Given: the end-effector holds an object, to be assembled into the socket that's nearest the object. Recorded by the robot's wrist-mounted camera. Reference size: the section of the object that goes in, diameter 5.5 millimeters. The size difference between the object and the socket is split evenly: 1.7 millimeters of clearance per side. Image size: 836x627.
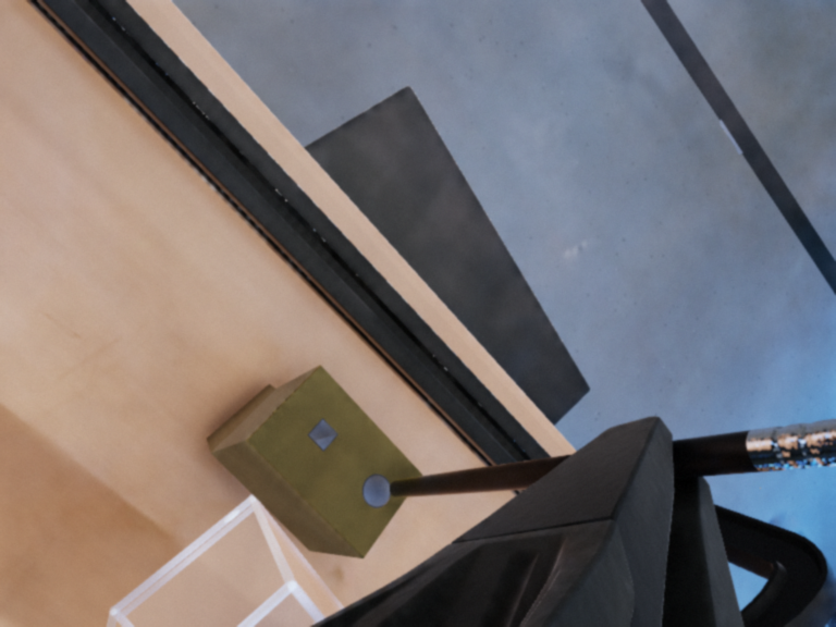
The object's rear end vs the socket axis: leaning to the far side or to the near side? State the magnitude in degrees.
Far side, 0.6 degrees
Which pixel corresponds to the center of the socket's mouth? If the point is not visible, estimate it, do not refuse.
(376, 490)
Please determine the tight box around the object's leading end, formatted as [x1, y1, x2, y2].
[387, 480, 402, 497]
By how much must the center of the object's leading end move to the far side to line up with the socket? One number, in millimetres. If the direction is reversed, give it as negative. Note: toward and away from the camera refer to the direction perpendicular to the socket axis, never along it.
-2
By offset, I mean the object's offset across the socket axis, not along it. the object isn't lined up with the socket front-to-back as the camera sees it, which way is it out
back, away from the camera
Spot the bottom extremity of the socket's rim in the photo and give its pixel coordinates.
(377, 506)
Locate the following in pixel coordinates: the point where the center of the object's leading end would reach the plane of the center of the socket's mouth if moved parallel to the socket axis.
(381, 489)
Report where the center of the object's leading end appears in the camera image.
(394, 489)
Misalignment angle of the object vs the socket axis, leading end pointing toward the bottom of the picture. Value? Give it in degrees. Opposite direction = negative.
1.0
